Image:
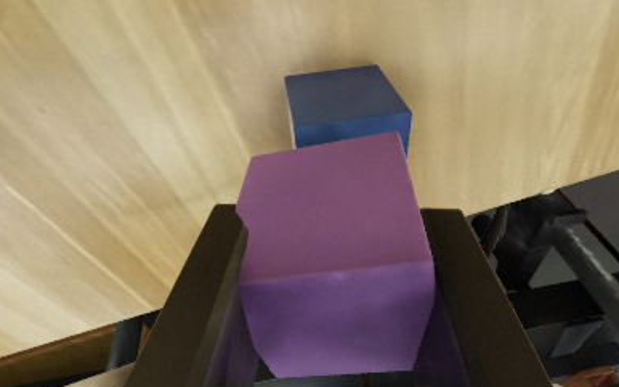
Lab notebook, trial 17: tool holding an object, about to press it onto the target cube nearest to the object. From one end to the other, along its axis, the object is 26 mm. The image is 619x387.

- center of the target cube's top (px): (354, 166)
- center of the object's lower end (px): (336, 196)
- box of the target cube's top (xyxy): [293, 111, 414, 213]
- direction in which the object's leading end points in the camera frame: [0.04, -0.60, 0.80]
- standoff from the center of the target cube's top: 14 mm
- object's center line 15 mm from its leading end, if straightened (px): (356, 264)
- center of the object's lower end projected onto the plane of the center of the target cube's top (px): (323, 152)
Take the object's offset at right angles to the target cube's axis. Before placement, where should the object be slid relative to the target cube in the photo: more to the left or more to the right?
It should be slid more to the right.
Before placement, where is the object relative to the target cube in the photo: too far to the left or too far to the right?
It's too far to the left.
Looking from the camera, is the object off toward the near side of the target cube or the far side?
Near side
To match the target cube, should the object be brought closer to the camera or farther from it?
Farther
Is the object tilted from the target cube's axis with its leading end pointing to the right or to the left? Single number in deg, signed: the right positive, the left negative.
11
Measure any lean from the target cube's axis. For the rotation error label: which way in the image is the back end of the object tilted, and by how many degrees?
Left, 11°
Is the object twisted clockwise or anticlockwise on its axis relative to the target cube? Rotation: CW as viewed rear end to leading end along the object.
anticlockwise
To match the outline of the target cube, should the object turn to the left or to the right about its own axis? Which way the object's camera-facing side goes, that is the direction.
right
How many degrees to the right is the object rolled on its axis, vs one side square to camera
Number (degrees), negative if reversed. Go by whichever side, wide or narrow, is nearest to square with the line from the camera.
-11
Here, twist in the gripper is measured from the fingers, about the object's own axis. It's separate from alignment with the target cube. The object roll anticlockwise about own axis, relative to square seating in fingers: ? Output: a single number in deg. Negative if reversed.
13
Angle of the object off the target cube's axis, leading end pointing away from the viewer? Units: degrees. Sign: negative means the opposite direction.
4
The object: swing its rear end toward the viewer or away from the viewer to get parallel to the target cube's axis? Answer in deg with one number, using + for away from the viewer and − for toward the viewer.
4
